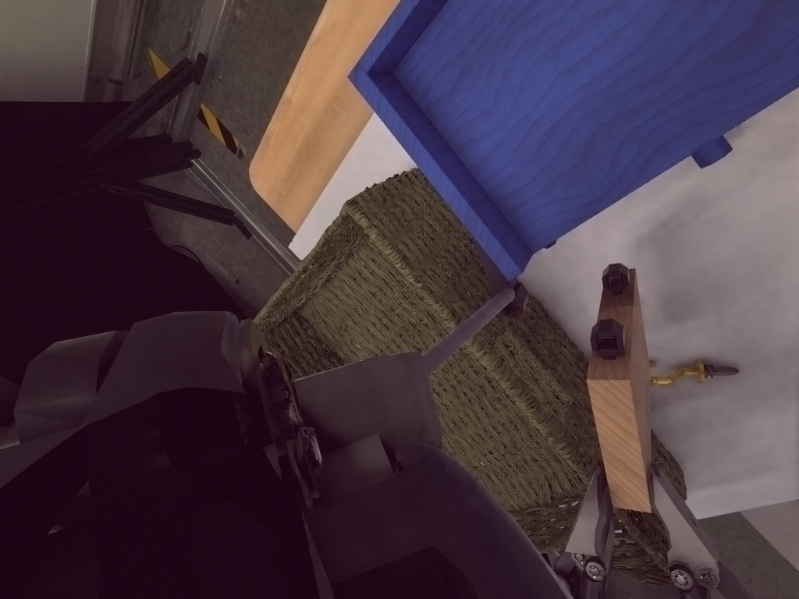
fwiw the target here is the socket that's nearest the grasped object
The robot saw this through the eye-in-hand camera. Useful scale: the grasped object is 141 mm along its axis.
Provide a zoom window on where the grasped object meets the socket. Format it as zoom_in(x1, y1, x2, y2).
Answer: zoom_in(460, 250, 560, 350)
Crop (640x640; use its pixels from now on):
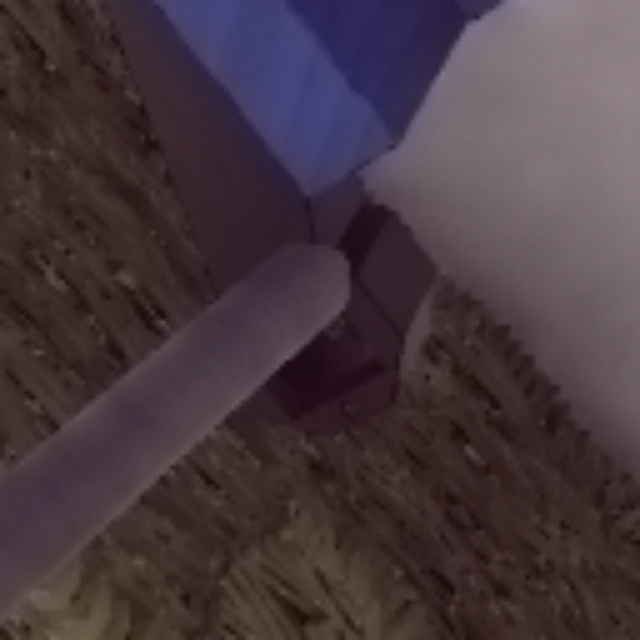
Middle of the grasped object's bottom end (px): (326, 266)
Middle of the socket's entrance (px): (304, 350)
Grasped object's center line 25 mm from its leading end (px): (194, 380)
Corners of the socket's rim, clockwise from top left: (233, 333), (315, 287), (377, 368), (294, 412)
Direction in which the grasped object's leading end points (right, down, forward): [0.55, -0.31, 0.78]
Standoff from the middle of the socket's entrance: 3 mm
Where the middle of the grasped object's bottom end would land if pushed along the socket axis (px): (337, 247)
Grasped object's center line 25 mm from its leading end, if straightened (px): (231, 433)
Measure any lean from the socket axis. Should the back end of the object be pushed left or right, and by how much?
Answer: Right, 8°
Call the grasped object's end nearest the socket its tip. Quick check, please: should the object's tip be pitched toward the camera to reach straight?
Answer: Yes
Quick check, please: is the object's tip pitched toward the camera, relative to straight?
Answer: No
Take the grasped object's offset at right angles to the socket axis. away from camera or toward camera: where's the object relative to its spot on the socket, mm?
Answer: toward camera, 9 mm
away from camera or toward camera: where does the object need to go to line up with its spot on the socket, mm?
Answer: away from camera, 9 mm
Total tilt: 10 degrees
